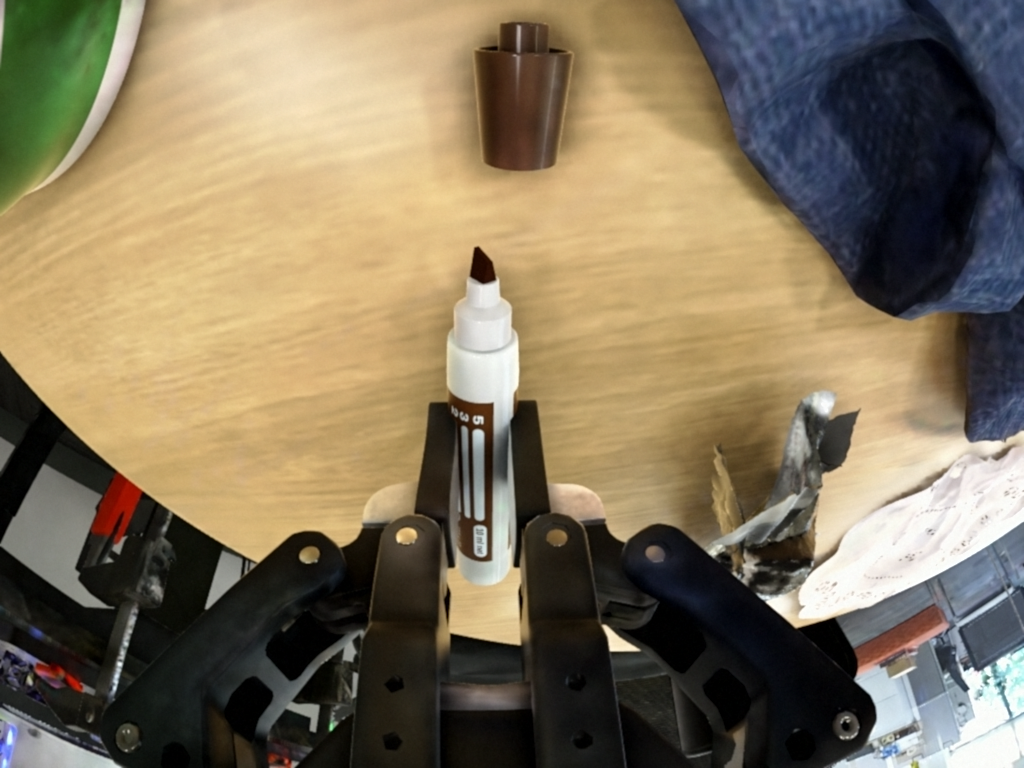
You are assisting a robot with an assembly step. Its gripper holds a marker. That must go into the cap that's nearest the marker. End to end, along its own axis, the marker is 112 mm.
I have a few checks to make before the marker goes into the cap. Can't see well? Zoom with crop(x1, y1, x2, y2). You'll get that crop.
crop(300, 110, 640, 450)
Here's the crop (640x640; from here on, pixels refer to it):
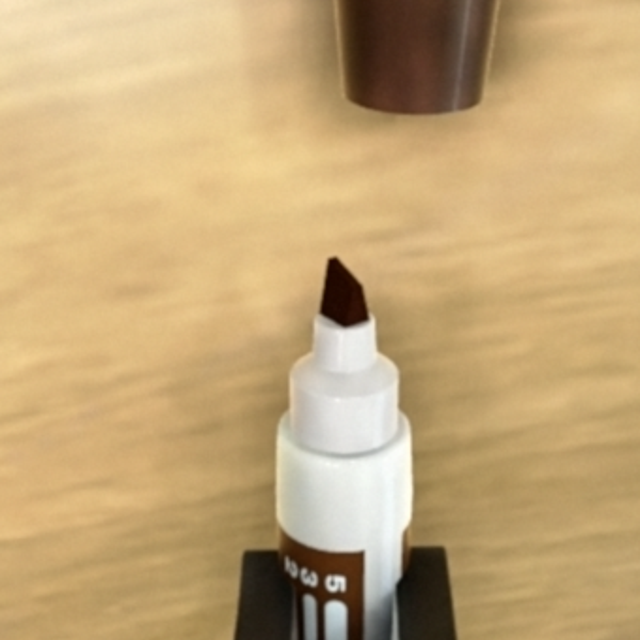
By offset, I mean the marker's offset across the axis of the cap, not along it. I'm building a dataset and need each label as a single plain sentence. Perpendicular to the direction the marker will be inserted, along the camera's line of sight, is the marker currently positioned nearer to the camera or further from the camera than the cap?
It is positioned nearer to the camera.
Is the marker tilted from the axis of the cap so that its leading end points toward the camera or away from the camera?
Away
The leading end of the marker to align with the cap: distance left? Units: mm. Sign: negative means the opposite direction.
-7.4
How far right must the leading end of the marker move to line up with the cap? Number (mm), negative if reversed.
7.4
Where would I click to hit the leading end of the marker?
(342, 262)
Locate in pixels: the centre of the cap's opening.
(413, 94)
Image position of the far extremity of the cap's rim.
(411, 76)
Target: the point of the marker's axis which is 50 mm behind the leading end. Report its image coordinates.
(341, 606)
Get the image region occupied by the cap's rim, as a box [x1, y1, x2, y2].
[348, 76, 477, 113]
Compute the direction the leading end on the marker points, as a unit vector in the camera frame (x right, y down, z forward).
[0.04, -0.80, -0.60]
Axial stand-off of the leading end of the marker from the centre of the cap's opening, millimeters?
16.5 mm
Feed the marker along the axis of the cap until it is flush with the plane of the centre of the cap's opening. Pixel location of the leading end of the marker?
(341, 118)
